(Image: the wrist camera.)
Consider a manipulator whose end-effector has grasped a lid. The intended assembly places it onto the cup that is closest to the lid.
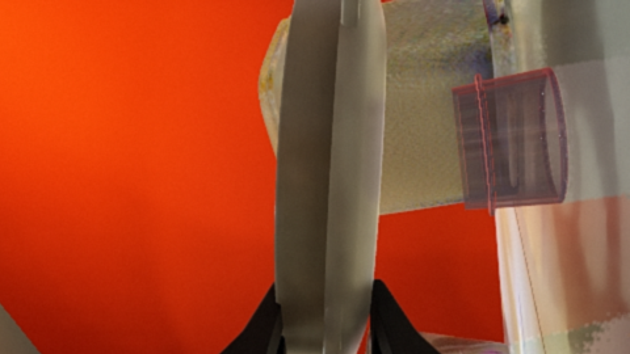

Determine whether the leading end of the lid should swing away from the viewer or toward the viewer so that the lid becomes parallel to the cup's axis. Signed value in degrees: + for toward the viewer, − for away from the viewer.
10
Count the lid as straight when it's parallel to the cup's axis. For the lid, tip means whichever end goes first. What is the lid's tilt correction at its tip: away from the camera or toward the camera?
The tip needs 10° toward the camera.
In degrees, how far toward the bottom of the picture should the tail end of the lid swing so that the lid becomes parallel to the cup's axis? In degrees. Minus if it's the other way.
10
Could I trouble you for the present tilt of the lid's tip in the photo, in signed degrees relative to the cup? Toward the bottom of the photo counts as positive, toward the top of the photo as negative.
+10°
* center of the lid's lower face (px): [375, 178]
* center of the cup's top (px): [458, 149]
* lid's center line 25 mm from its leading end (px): [302, 174]
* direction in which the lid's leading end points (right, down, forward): [0.99, 0.06, -0.12]
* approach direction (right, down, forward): [0.95, -0.10, -0.30]
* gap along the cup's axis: 28 mm
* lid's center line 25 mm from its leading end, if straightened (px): [305, 187]
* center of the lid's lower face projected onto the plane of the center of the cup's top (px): [460, 166]
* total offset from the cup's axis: 6 mm
